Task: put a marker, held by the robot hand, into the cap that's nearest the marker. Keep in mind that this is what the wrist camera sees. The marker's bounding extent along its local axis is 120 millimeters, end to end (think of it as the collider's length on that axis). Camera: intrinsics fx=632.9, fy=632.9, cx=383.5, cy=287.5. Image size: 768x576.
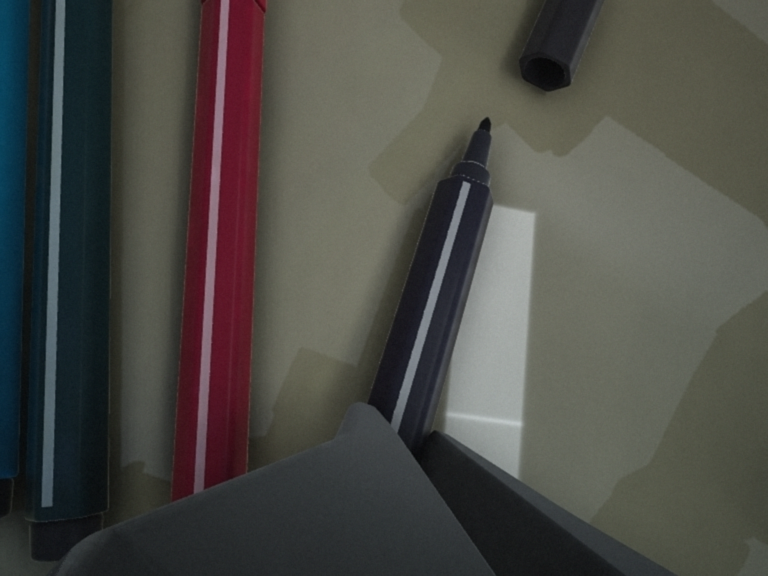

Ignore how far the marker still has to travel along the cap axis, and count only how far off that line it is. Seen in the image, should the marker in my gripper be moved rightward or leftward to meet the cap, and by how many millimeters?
Rightward, 7 mm
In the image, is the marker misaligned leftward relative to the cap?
Yes
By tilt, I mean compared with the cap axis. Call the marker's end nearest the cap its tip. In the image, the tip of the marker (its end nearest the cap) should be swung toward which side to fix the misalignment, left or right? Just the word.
right
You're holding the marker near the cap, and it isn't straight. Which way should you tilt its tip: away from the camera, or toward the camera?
toward
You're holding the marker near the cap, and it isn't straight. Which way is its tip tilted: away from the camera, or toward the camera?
away
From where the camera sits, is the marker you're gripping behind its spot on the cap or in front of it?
In front
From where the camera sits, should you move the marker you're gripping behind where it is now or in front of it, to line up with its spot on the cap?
Behind
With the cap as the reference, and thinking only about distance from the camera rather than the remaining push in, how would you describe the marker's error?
Closer to the camera than the target
